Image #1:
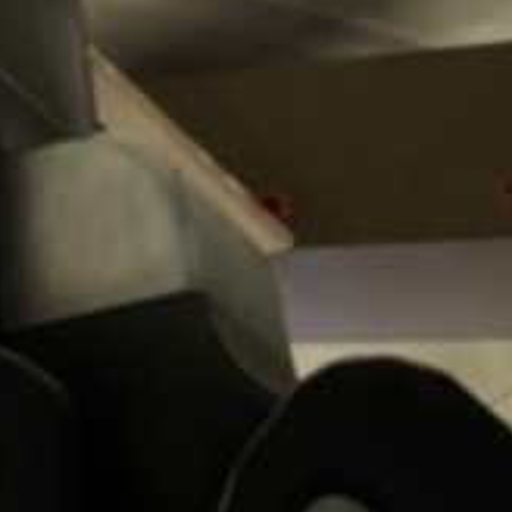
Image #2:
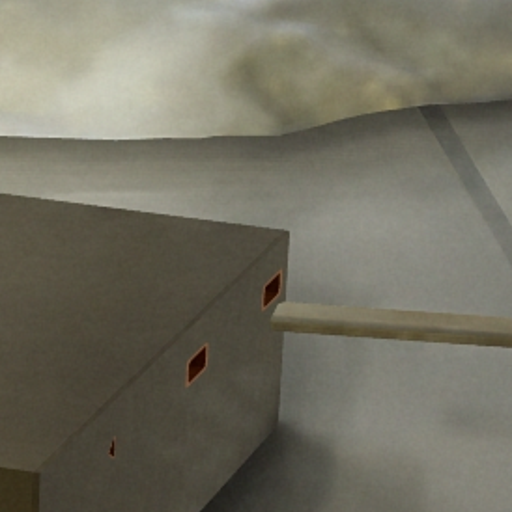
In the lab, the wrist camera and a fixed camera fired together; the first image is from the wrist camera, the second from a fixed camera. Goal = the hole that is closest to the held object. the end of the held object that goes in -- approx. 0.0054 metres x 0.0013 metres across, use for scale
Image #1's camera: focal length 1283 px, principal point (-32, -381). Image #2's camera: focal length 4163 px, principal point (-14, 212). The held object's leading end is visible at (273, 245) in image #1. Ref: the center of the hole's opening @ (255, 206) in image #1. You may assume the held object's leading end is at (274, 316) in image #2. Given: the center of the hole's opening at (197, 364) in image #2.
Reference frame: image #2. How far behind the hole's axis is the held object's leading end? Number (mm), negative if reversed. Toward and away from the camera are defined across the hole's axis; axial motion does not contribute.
-7.3
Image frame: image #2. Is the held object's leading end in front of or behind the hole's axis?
in front
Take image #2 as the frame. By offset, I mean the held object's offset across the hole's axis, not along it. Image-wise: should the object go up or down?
Down
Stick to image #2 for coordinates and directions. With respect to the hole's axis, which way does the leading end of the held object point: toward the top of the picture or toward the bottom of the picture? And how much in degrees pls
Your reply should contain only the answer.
down, 4°
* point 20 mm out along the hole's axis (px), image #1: (202, 140)
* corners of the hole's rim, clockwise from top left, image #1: (229, 198), (280, 195), (281, 215), (230, 218)
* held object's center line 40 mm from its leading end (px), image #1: (129, 119)
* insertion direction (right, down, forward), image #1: [0.45, 0.66, 0.60]
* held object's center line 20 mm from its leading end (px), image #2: (462, 328)
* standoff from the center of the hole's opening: 9.6 mm
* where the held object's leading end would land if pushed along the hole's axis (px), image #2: (187, 304)
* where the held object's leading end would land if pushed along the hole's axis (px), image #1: (298, 274)
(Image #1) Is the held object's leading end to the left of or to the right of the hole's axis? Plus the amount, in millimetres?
right, 3.8 mm
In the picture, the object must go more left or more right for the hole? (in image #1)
More left
